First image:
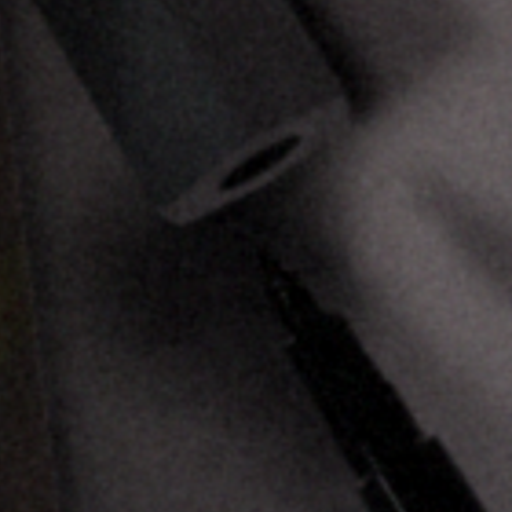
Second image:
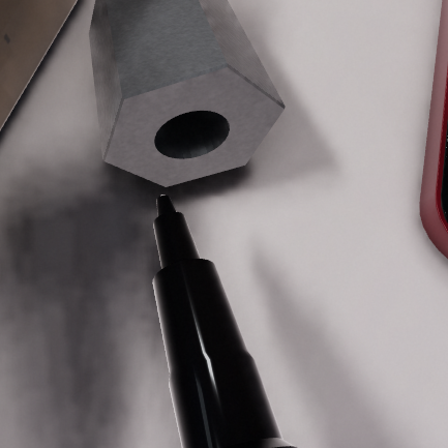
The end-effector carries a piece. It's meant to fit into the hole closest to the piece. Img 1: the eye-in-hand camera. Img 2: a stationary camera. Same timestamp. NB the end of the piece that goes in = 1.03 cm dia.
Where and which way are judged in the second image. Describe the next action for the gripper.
Swing the piece's tail end 3.3 degrees left and 4.4 degrees farther from the camera, pivoting on its leading end. Shift the piece 8.2 mm right. Then guide it straight in.
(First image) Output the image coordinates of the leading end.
(259, 248)
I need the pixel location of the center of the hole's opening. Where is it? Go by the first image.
(260, 163)
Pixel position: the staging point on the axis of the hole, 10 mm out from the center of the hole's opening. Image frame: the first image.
(295, 219)
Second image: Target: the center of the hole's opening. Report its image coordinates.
(192, 136)
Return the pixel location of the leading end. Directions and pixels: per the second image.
(161, 194)
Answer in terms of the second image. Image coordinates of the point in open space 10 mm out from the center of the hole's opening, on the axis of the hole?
(205, 180)
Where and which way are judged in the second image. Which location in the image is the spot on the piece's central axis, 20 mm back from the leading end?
(194, 309)
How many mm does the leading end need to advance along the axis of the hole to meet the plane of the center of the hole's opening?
10.0 mm
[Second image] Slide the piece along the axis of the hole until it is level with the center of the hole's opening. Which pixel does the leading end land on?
(151, 149)
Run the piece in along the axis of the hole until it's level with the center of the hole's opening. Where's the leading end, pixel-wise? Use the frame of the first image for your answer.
(225, 192)
